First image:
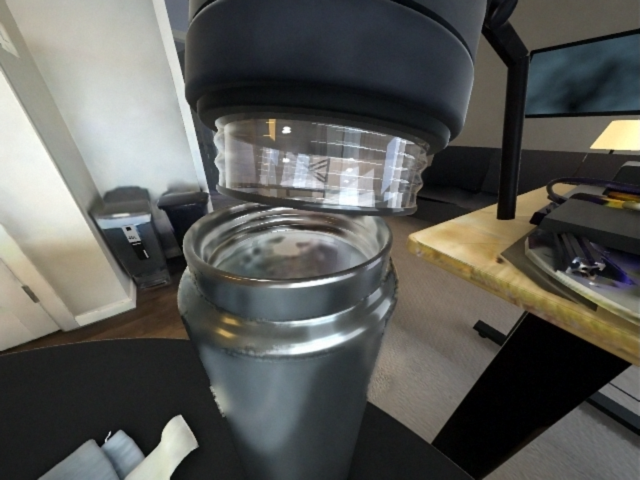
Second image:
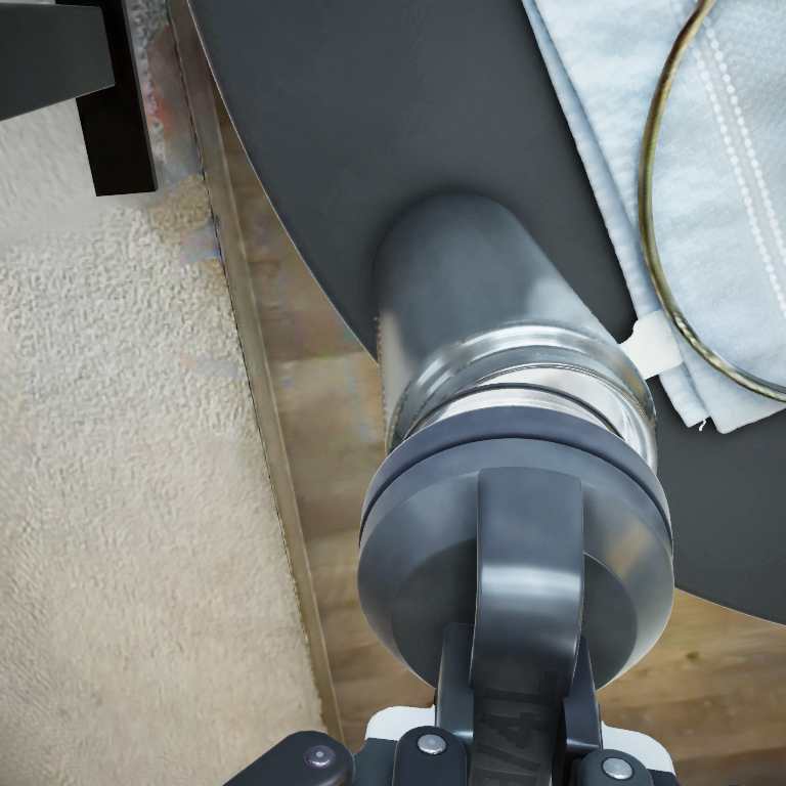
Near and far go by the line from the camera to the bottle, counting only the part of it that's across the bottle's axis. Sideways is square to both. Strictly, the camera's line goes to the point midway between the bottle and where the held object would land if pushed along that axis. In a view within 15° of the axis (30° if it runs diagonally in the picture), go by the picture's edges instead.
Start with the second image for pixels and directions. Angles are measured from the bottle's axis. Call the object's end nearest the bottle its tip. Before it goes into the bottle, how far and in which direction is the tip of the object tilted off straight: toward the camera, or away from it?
3° toward the camera

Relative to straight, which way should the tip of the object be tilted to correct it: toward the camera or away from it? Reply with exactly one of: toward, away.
away

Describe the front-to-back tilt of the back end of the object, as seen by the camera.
Leaning away from the camera

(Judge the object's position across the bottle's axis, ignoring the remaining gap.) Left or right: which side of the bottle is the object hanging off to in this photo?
left

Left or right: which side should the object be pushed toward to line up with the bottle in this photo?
right

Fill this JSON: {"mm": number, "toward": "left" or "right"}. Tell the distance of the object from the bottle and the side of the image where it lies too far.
{"mm": 6, "toward": "left"}

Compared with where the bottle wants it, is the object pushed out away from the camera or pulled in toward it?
Pulled in

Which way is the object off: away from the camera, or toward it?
toward

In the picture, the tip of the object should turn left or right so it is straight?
left

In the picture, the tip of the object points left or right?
right
